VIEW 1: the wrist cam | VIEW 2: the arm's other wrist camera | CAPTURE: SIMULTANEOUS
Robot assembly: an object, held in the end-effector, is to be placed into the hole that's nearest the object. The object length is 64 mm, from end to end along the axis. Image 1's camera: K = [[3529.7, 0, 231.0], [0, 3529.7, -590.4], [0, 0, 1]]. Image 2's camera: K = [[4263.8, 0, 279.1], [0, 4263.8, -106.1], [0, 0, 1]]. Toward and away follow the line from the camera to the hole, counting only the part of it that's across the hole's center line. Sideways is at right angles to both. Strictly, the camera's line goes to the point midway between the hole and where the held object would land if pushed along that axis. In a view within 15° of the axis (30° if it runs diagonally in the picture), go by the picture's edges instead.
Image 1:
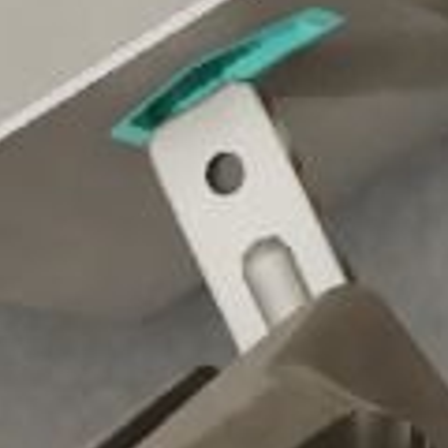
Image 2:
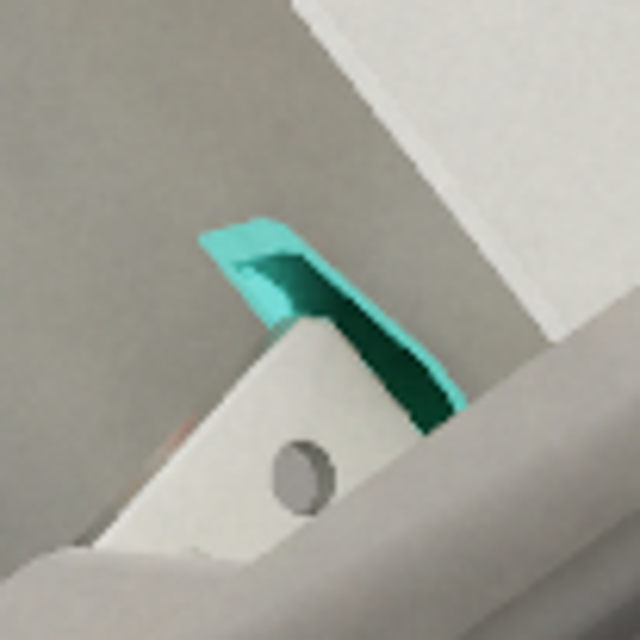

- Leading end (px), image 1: [196, 102]
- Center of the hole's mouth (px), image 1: [218, 74]
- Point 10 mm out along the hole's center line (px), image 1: [298, 246]
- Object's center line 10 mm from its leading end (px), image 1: [278, 277]
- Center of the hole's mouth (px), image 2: [384, 387]
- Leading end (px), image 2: [375, 384]
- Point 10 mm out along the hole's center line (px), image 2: [183, 613]
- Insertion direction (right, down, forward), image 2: [0.60, -0.59, 0.54]
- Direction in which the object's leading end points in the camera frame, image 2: [0.59, -0.60, 0.54]
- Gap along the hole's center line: 1.4 mm
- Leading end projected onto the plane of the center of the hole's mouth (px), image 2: [403, 353]
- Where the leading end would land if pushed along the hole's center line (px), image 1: [185, 78]

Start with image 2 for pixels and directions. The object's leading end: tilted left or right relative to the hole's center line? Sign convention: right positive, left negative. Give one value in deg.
0

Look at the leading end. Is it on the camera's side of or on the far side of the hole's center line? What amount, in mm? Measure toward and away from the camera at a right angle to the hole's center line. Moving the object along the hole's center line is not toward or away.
Camera's side, 2.3 mm

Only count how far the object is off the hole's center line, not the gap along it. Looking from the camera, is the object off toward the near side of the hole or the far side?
Near side
